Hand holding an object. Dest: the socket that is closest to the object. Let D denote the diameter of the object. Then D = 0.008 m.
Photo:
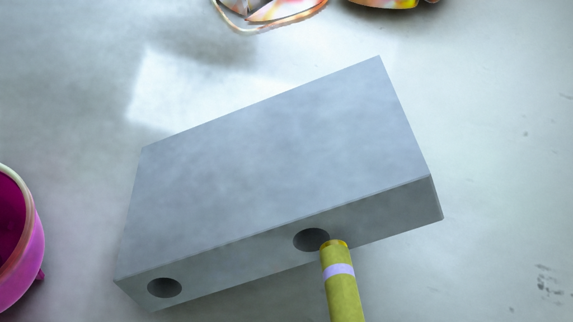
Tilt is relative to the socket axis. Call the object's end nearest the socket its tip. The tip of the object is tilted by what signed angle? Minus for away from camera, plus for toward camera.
+2°

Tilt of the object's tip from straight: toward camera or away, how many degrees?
Toward, 2°

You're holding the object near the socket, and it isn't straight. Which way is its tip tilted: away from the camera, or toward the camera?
toward

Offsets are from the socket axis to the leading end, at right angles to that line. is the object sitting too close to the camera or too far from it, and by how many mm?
too close to the camera, 2 mm

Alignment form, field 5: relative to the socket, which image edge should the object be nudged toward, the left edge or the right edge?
Left edge

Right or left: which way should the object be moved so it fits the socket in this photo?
left

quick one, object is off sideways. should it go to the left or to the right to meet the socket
to the left
